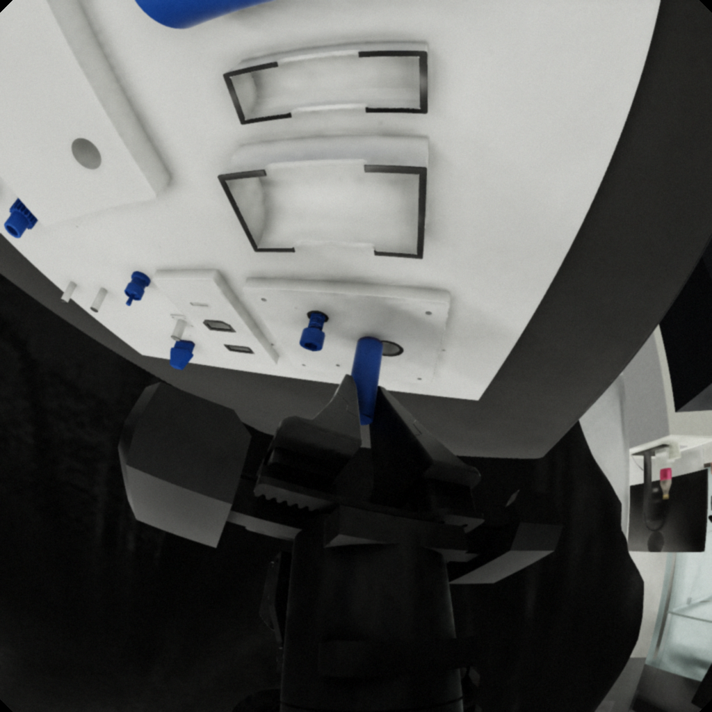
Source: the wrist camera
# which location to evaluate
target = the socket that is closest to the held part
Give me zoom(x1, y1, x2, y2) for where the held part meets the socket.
zoom(280, 300, 430, 450)
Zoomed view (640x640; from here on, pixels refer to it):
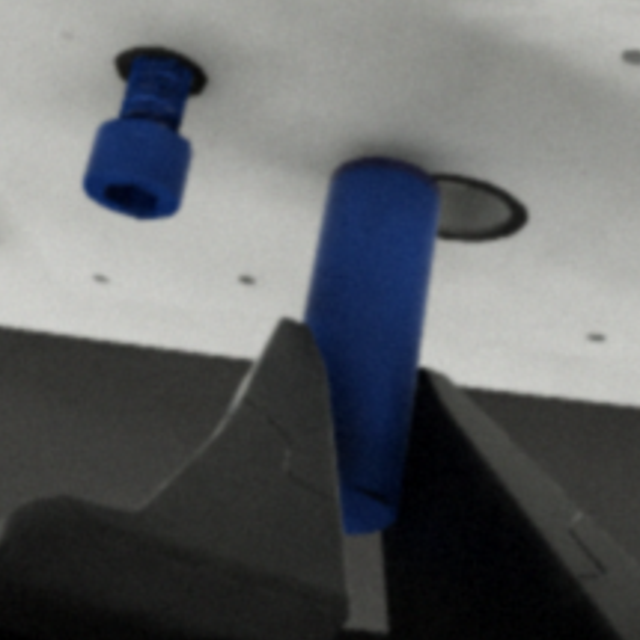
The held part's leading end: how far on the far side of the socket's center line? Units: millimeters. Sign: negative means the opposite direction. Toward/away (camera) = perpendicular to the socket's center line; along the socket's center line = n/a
-7.8
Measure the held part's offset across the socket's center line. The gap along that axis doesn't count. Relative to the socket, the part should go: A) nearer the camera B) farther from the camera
B
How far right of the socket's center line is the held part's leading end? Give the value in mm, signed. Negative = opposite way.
-10.1
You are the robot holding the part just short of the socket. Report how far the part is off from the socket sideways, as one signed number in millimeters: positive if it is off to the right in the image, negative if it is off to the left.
-10.1 mm
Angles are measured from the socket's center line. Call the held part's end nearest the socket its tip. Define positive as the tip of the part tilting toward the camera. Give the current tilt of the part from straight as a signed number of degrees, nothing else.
-9
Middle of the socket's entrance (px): [453, 209]
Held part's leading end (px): [385, 188]
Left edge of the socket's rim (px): [395, 199]
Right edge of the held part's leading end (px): [442, 197]
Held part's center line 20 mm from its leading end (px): [365, 308]
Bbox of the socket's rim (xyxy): [395, 182, 510, 234]
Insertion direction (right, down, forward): [0.17, -0.90, 0.40]
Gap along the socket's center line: 2.3 mm
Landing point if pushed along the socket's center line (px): [388, 174]
